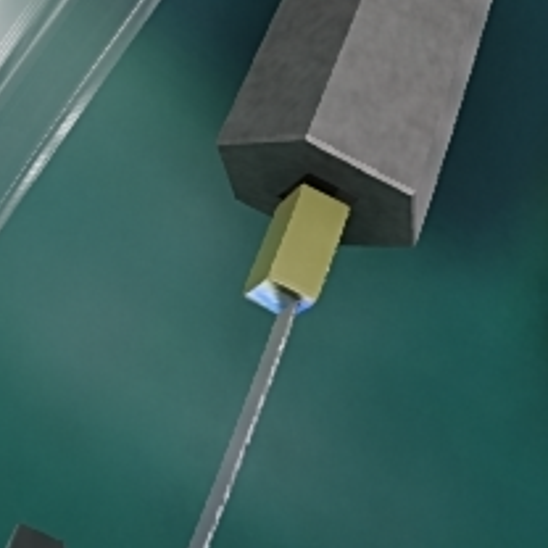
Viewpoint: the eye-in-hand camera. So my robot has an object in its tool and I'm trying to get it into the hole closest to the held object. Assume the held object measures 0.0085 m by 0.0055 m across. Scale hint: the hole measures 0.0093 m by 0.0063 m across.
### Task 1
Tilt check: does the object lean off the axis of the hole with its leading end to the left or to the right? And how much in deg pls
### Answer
left, 1°

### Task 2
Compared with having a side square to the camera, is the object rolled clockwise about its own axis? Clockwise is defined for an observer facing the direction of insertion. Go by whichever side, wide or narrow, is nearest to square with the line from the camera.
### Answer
yes

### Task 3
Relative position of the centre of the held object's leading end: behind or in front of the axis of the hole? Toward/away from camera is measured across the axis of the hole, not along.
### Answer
in front

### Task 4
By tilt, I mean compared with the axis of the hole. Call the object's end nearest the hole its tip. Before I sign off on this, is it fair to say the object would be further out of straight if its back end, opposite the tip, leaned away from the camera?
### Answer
No

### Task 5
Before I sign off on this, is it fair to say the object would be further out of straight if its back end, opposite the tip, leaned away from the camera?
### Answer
No
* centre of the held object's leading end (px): (313, 205)
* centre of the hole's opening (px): (317, 198)
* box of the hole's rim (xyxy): [276, 172, 360, 221]
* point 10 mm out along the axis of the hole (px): (285, 278)
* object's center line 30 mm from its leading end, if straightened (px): (205, 469)
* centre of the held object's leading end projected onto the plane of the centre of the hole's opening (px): (320, 188)
